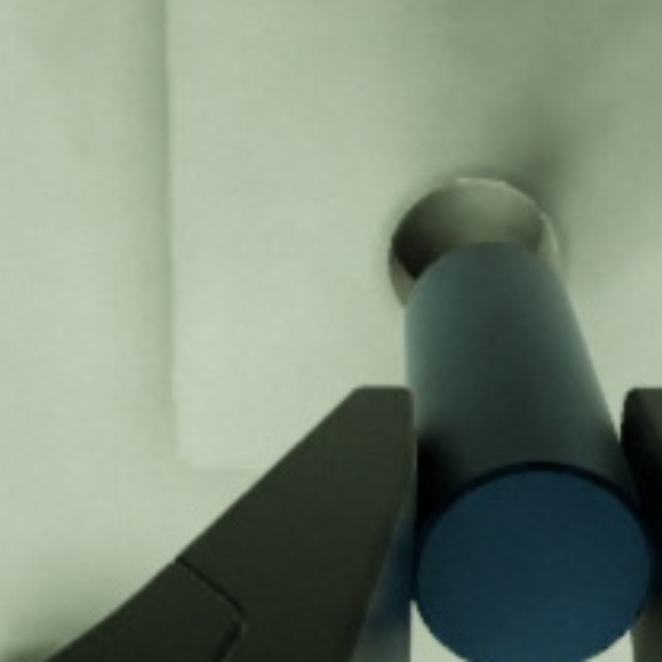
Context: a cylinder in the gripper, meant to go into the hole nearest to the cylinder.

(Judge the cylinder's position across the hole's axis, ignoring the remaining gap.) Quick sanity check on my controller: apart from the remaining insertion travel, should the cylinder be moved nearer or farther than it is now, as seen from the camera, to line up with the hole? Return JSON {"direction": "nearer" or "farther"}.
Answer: {"direction": "nearer"}
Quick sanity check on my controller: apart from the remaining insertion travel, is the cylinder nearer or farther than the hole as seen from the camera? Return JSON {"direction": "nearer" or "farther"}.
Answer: {"direction": "farther"}
